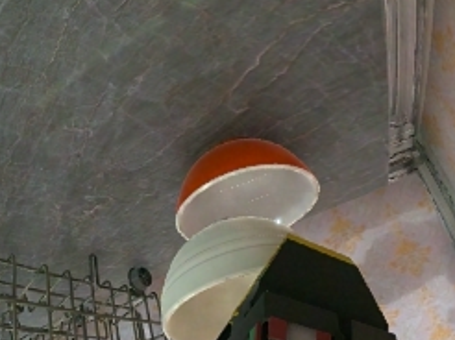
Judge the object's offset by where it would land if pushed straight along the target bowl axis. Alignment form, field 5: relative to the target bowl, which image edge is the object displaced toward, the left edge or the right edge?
Left edge

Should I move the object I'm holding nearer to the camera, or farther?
I should move it farther.

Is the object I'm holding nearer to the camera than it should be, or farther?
It's nearer than it should be.

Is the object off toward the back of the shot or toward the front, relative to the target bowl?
Toward the front

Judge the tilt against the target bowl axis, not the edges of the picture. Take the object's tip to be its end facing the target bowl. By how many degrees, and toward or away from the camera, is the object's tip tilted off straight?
11 degrees, away from the camera.

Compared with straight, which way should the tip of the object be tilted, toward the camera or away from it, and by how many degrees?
Toward the camera, 11°

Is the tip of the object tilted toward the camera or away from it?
away
